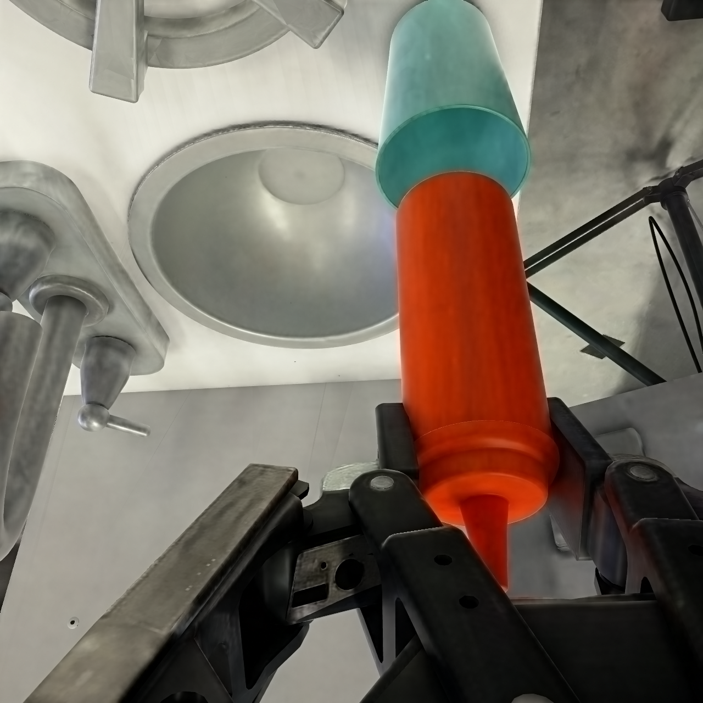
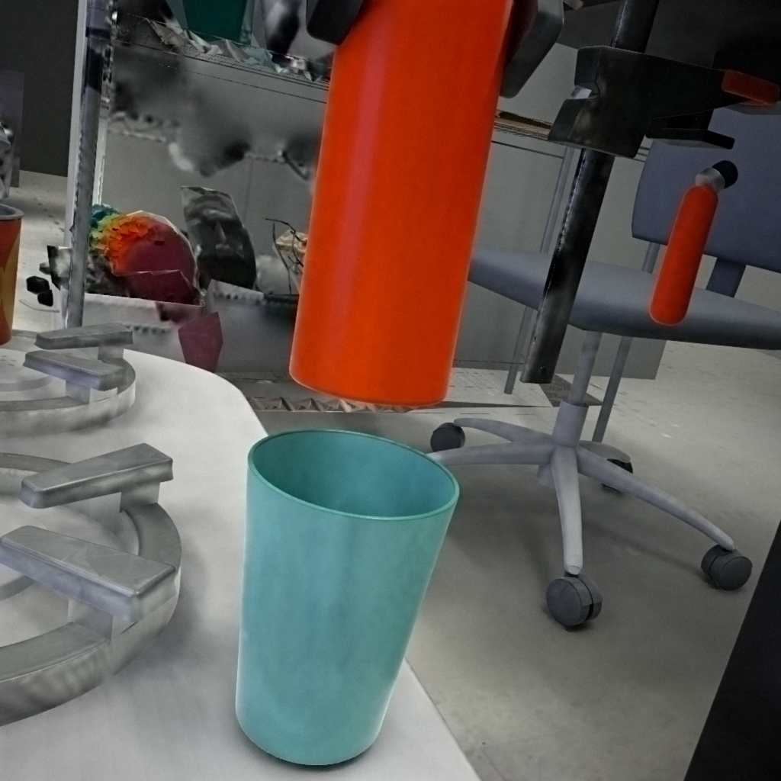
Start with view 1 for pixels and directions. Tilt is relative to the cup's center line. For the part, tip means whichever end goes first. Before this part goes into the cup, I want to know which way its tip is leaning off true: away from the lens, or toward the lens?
Away from the lens
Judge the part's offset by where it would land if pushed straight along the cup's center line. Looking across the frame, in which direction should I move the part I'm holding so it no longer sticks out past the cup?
To the right.
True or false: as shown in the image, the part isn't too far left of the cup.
False
